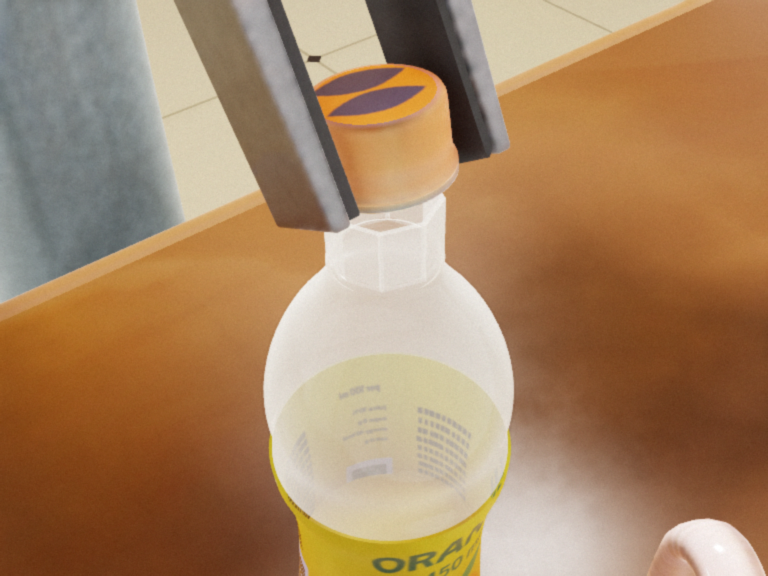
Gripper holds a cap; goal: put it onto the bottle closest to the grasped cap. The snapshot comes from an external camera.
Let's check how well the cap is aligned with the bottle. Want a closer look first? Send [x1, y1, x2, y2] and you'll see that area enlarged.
[240, 40, 490, 290]
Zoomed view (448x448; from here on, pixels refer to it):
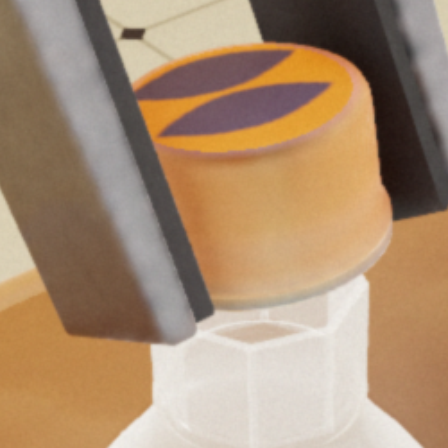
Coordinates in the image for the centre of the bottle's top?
x=256, y=281
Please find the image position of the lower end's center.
x=257, y=239
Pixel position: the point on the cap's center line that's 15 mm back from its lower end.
x=243, y=132
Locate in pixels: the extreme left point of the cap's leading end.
x=123, y=253
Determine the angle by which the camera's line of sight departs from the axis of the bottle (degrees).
54°
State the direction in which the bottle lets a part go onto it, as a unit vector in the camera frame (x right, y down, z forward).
[0.03, 0.75, 0.66]
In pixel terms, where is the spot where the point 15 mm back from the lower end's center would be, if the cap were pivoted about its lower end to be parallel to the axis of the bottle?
x=253, y=136
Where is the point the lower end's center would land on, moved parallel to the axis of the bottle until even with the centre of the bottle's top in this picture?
x=259, y=282
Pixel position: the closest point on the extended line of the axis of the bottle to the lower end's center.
x=254, y=237
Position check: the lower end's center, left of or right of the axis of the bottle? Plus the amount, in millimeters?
Right, 0.4 mm
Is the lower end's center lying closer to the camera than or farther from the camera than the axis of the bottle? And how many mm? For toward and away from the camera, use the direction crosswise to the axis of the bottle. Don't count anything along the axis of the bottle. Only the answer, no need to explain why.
Closer, 0.4 mm
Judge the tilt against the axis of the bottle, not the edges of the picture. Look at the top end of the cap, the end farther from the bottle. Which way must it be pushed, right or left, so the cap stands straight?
Right
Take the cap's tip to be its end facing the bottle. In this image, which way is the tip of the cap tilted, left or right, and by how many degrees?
Right, 4 degrees
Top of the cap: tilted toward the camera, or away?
Away
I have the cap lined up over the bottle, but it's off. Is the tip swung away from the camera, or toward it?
Toward the camera.
